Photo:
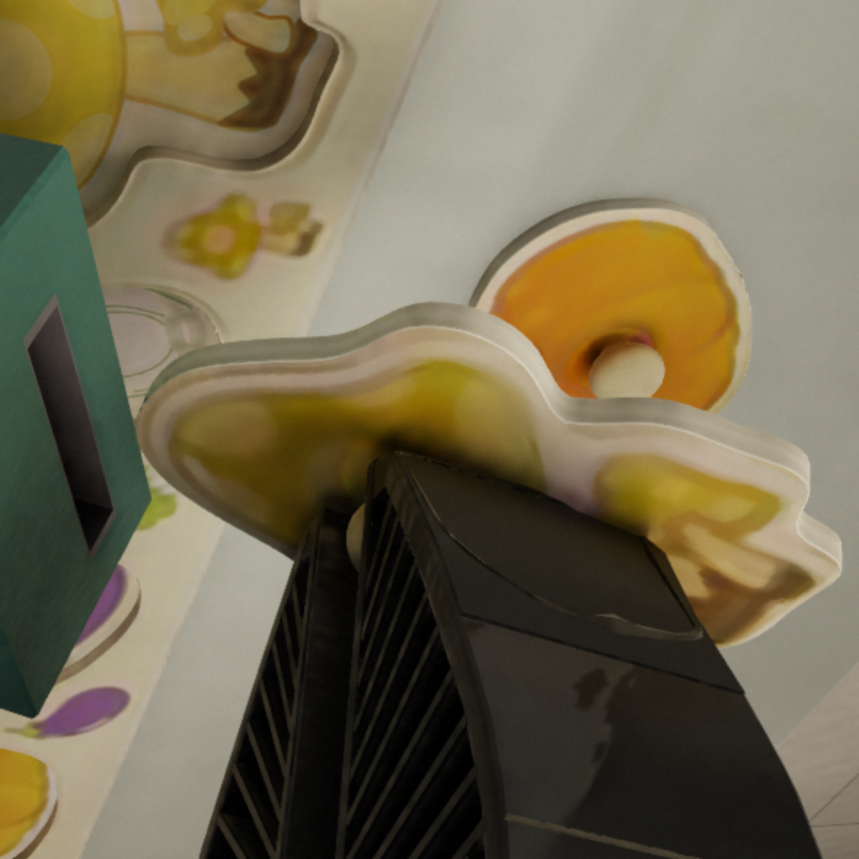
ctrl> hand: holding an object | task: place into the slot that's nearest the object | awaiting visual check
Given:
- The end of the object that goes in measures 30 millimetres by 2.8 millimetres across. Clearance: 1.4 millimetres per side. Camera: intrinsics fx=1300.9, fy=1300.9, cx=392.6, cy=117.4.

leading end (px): (141, 428)
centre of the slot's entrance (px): (74, 436)
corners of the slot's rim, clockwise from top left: (57, 303), (113, 508), (89, 552), (27, 348)
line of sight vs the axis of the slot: 66°
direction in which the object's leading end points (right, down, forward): [-0.97, -0.12, 0.19]
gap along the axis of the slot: 0.6 cm
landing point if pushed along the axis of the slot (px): (91, 416)
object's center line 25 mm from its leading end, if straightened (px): (377, 490)

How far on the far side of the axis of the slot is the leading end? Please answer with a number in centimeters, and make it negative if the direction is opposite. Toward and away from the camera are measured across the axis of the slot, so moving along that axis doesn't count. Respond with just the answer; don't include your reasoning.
0.3

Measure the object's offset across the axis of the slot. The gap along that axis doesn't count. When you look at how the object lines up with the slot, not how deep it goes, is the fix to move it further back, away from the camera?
No

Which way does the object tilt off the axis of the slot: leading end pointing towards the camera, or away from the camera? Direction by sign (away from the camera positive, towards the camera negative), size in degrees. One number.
-2

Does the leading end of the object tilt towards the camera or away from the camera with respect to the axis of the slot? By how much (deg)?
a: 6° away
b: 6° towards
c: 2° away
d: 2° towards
d

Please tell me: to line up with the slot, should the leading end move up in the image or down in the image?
down

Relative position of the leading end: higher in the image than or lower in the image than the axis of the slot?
higher

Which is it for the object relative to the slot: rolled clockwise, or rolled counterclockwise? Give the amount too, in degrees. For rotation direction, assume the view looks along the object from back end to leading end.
2° counterclockwise

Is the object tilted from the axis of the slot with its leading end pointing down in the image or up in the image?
down

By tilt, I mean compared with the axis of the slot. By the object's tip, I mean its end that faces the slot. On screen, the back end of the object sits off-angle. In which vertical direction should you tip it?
Down
